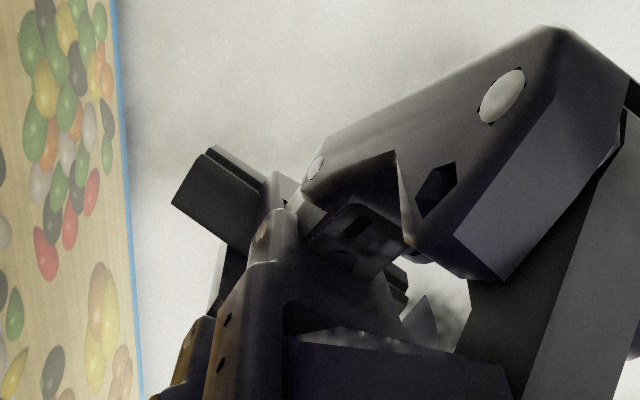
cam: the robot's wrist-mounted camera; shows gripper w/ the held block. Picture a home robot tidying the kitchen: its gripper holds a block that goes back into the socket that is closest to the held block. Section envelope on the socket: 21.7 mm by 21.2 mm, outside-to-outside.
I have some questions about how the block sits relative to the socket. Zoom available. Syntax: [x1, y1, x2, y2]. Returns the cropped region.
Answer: [140, 60, 480, 400]
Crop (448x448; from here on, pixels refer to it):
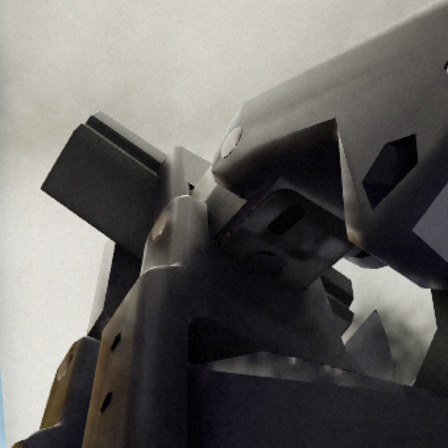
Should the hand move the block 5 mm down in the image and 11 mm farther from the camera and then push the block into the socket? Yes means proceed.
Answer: No. That move goes the wrong way. Tilt the block's rear end 3° down in the image and 7° closer to the camera, pivoting on its leading end. Move the block 5 mm down in the image and 11 mm closer to the camera. Then slide it straight in.
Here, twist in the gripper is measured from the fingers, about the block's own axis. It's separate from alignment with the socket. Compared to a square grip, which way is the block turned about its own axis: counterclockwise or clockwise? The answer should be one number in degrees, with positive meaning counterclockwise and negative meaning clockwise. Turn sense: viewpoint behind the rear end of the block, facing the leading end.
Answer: -2
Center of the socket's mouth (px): (353, 373)
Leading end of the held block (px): (330, 330)
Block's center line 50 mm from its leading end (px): (138, 200)
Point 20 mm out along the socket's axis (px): (271, 326)
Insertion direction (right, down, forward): [0.83, 0.52, 0.20]
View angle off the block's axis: 73°
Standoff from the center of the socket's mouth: 4 mm
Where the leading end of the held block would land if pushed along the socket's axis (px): (345, 338)
